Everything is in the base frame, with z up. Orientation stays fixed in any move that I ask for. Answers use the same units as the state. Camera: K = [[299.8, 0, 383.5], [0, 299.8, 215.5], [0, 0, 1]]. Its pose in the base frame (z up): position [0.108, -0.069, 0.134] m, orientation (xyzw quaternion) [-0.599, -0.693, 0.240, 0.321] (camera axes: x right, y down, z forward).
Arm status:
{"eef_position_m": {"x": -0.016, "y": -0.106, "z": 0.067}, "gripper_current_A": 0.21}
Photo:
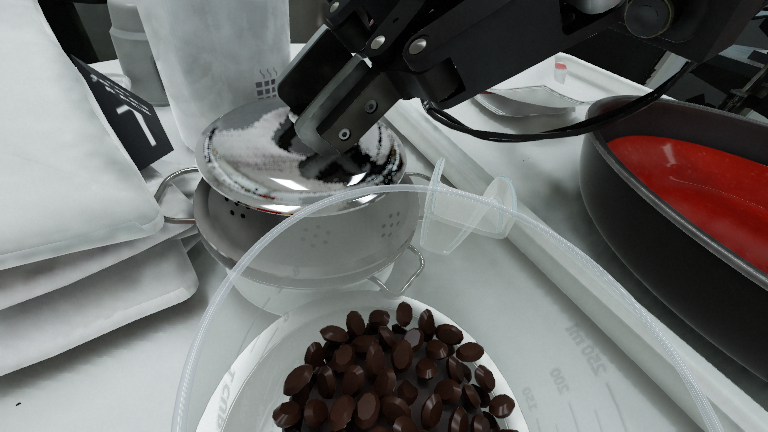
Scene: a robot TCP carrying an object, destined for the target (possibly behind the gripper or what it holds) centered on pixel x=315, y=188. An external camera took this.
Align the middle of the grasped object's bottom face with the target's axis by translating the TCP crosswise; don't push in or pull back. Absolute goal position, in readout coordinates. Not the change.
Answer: {"x": 0.002, "y": -0.098, "z": 0.067}
